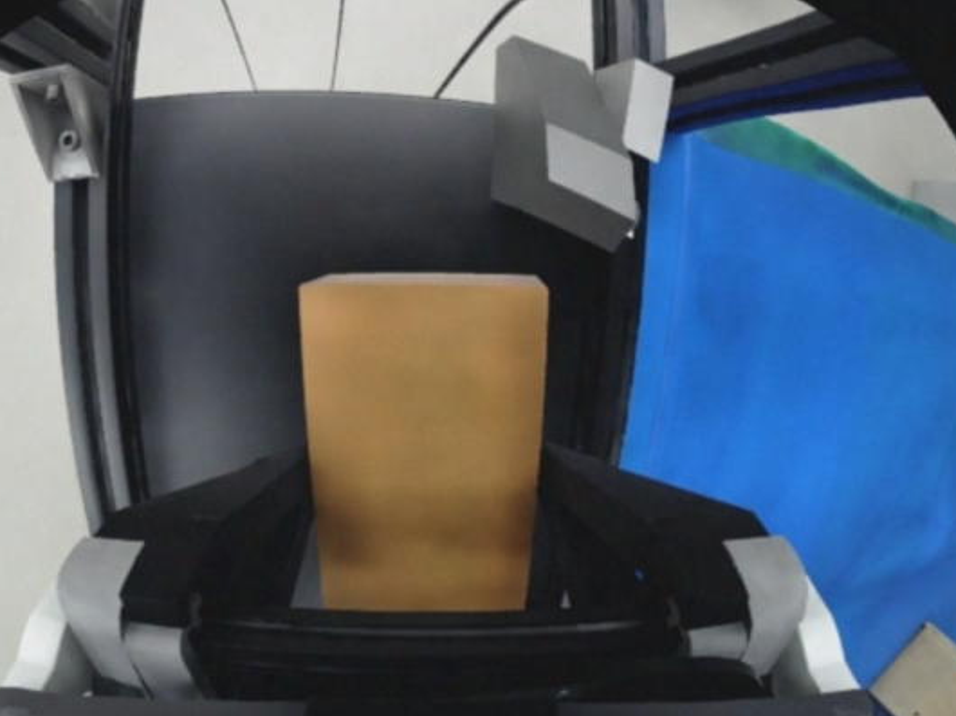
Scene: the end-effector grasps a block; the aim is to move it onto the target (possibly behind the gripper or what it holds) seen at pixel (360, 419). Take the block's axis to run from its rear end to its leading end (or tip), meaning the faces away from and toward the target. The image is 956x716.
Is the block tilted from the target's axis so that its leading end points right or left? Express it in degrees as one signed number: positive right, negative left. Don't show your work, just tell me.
9
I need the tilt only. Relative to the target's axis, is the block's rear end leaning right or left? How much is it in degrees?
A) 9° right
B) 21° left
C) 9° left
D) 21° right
C
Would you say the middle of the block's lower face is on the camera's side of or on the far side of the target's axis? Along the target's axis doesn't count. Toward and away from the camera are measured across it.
far side
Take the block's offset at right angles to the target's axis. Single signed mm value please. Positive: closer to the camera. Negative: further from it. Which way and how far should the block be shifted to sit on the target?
6.1
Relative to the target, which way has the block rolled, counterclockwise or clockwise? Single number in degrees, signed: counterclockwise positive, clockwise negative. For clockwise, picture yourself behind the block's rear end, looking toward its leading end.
3
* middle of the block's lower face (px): (431, 440)
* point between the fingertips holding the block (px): (429, 456)
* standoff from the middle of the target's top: 23.1 mm
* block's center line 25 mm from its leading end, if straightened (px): (446, 472)
